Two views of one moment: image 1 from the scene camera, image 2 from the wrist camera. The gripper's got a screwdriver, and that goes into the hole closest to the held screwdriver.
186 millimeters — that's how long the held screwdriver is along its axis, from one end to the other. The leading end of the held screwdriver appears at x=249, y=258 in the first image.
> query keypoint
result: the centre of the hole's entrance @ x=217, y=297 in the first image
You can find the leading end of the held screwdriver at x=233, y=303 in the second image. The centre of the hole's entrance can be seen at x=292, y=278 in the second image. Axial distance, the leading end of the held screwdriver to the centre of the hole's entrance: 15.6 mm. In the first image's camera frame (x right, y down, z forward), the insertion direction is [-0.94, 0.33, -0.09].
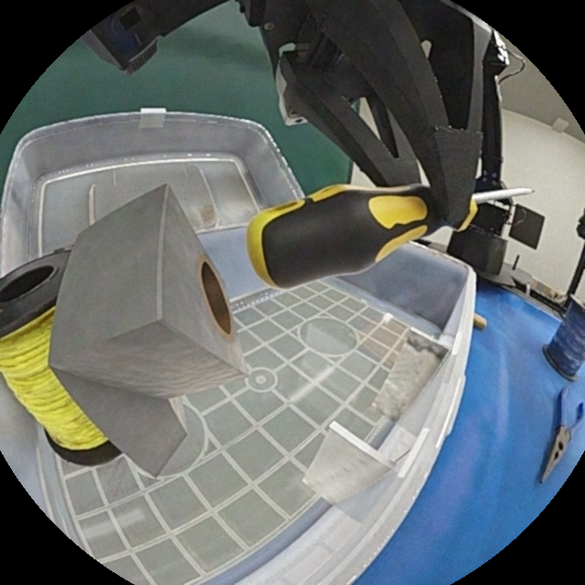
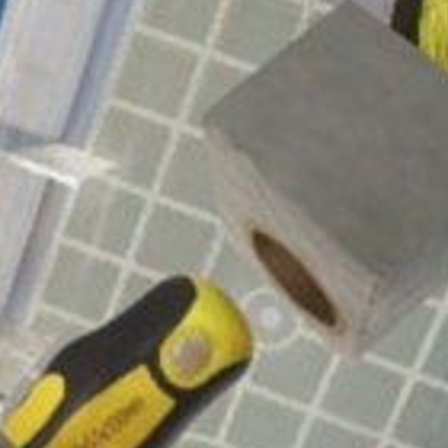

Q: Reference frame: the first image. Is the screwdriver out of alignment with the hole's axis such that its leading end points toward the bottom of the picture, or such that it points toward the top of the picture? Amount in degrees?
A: 0°
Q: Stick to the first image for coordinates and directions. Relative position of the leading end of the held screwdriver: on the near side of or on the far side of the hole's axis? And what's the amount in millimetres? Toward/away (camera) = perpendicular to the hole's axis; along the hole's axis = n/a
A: 11.3 mm to the near side
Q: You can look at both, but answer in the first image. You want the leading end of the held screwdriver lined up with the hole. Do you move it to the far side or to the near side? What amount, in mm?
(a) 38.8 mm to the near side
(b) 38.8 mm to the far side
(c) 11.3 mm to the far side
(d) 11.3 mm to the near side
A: c
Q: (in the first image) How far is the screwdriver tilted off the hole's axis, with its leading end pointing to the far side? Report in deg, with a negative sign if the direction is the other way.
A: 0
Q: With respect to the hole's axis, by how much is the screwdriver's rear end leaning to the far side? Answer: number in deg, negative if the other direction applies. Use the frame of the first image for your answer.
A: 0
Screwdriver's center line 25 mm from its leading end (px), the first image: x=328, y=233
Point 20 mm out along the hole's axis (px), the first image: x=271, y=278
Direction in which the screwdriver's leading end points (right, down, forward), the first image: [-0.94, 0.32, -0.09]
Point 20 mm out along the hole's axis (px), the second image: x=222, y=337
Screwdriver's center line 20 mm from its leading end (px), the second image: x=154, y=368
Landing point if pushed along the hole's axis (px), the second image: x=292, y=253
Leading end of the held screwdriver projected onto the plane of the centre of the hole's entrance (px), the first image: x=200, y=276
